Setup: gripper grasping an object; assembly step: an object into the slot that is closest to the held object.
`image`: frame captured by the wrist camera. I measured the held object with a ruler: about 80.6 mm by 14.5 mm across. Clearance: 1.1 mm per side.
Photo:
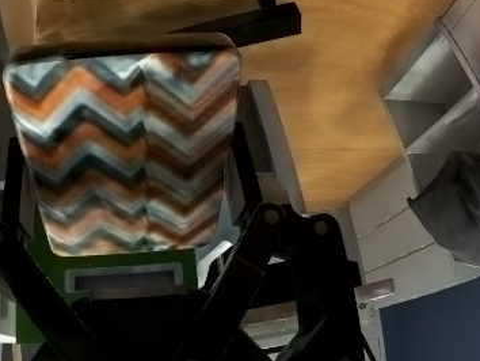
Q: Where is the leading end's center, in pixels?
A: [132, 242]

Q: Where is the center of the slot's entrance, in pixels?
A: [123, 278]

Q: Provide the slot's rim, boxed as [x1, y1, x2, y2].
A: [69, 263, 179, 291]

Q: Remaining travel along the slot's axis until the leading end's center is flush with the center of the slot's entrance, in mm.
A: Can't tell exactly from nearly end-on: roughly 79 to 109 mm. A look from the side would help.

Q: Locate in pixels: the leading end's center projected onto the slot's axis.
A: [116, 242]

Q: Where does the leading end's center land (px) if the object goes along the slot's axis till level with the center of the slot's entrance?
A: [134, 278]

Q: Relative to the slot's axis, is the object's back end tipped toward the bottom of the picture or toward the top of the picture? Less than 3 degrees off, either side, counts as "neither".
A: Up

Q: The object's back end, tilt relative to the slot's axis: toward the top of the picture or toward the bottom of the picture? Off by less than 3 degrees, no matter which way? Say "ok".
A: Up

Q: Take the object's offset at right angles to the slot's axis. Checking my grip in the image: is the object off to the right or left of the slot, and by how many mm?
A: Right, 8 mm

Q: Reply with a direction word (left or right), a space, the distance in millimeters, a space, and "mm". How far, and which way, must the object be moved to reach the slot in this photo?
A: left 8 mm
